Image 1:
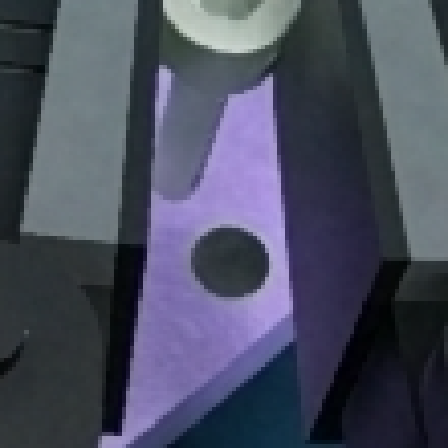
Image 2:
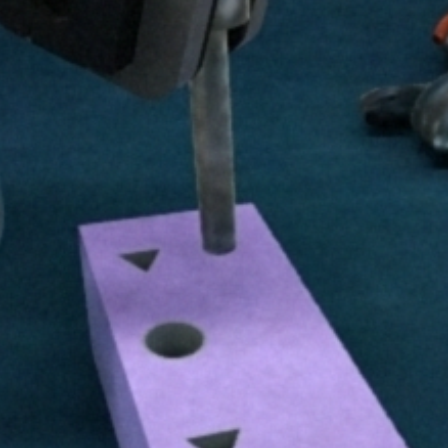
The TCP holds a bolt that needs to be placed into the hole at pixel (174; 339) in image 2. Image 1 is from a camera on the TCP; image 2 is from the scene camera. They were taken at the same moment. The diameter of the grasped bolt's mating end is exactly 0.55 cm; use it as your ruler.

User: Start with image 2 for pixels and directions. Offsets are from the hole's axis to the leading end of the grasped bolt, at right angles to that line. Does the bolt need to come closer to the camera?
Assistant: Yes.
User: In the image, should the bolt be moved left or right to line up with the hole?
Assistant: Left
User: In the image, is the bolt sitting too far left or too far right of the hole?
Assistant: Right
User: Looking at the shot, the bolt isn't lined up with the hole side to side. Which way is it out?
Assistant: Right
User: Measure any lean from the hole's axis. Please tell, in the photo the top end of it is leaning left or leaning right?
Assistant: left
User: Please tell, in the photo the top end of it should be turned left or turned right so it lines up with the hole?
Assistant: right
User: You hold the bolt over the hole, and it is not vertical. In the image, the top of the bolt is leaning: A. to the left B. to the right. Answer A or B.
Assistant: A
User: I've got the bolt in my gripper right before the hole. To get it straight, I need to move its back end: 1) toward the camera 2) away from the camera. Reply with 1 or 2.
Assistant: 1
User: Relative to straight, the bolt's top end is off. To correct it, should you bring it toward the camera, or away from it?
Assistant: toward
